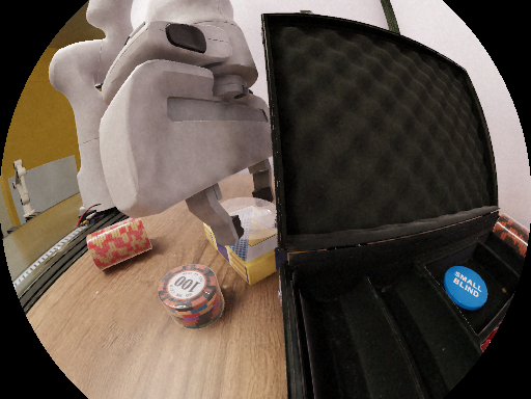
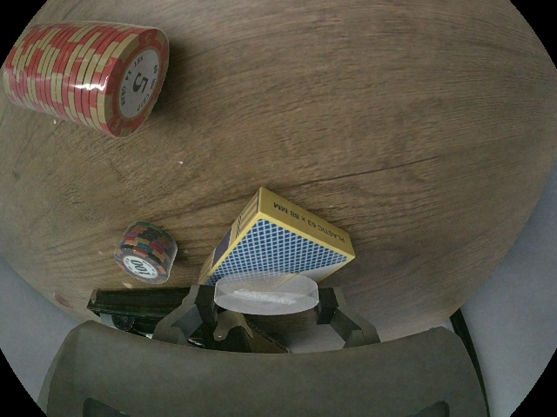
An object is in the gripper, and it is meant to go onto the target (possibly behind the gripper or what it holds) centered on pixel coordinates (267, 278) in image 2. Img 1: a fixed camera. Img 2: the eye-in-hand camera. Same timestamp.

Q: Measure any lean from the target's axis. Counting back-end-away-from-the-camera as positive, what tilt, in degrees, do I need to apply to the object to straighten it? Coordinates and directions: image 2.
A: -10 degrees
